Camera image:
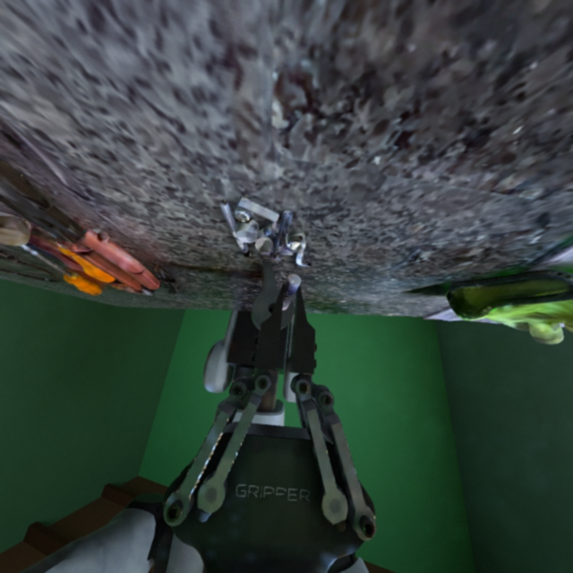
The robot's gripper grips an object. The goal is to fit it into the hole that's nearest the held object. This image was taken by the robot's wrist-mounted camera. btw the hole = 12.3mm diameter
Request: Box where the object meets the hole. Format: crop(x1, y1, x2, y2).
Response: crop(220, 250, 320, 350)
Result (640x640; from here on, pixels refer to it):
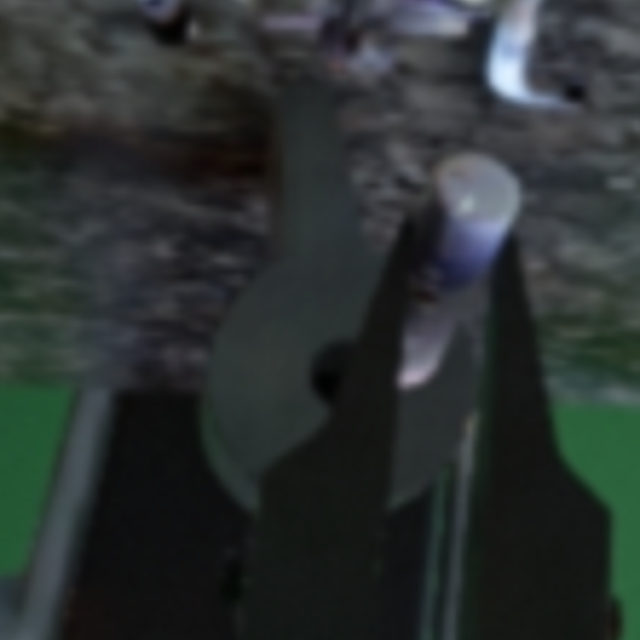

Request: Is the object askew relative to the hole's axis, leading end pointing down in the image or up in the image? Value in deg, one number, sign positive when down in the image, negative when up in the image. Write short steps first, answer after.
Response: Leading end at (399, 354)
30 mm back along its center line: (446, 252)
If it were straight, that would be at (444, 297)
The difference has a component of 46.5 px up in the image
At about 8.11 px/mm, that's 46.5 / 8.11 = 5.7 mm
Its tail end leans asin(5.7 / 30) = 11° that way, so its leading end points down in the image
Final answer: +11

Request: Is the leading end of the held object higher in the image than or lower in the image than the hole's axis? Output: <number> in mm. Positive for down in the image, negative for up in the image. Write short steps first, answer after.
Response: Leading end at (399, 354), hole at (345, 373)
Gap along the axis ≈ 41.1 mm
Pushed straight in, it lands at (357, 407)
Its miss has a component of 33.4 px down in the image
Scale that way ≈ 5.74 px/mm
Offset = 33.4 / 5.74 = 5.8 mm
Final answer: +5.8

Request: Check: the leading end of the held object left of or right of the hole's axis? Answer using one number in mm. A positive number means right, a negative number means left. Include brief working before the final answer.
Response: Leading end at (399, 354), hole at (345, 373)
Gap along the axis ≈ 41.1 mm
Pushed straight in, it lands at (357, 407)
Its miss has a component of 12.8 px right
Scale that way ≈ 5.82 px/mm
Offset = 12.8 / 5.82 = 2.2 mm
Final answer: +2.2

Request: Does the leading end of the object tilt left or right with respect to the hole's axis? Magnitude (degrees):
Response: 1° left
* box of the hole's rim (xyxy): [309, 339, 380, 409]
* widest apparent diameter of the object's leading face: 71 px
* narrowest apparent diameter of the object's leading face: 63 px
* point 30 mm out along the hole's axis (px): (372, 332)
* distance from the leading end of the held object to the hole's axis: 6.2 mm
